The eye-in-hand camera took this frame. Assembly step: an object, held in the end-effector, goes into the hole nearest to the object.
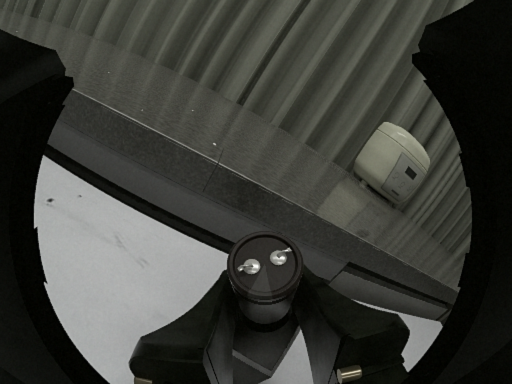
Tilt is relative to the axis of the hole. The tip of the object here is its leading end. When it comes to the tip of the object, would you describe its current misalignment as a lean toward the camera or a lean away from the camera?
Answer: Away
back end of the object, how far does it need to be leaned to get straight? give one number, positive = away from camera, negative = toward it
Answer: +9°
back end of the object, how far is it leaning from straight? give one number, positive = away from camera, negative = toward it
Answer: -9°
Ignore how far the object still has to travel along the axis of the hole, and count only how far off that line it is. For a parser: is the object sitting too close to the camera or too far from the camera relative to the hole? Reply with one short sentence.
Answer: It is too far from the camera.
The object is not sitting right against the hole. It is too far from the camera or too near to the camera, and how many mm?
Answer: Too far from the camera, by 4.0 mm.
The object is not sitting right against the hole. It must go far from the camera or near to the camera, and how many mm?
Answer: Near to the camera, by 4.0 mm.
